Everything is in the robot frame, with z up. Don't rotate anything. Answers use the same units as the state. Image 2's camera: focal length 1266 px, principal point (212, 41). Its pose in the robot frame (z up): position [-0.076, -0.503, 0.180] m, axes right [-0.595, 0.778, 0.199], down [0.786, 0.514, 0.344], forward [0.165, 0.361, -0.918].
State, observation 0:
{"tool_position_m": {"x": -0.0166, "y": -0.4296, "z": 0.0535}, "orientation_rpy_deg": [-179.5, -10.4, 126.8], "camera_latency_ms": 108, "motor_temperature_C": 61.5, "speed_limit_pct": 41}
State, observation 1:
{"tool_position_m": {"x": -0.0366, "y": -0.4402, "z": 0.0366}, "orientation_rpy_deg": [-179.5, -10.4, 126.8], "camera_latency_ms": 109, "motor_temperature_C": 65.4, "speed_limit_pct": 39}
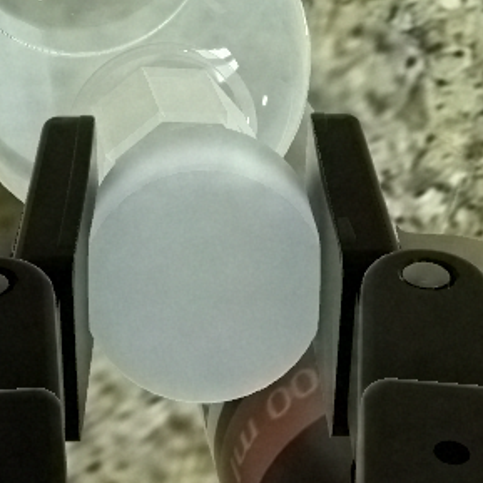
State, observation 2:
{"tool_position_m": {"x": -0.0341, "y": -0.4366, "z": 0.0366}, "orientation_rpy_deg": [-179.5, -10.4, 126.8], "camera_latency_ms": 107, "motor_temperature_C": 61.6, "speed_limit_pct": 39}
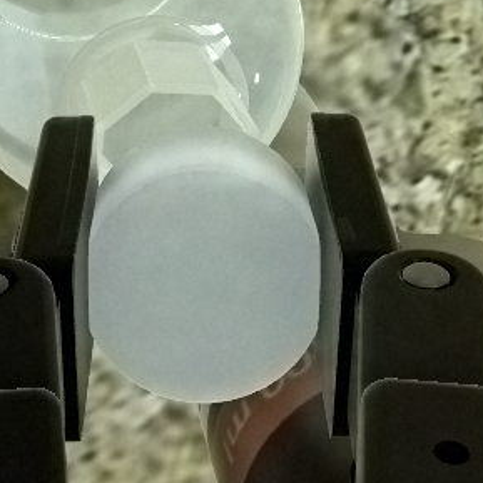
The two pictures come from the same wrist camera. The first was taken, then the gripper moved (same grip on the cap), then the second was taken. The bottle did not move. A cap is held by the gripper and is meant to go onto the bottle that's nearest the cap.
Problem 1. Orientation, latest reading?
[-179.5, -10.4, 126.8]
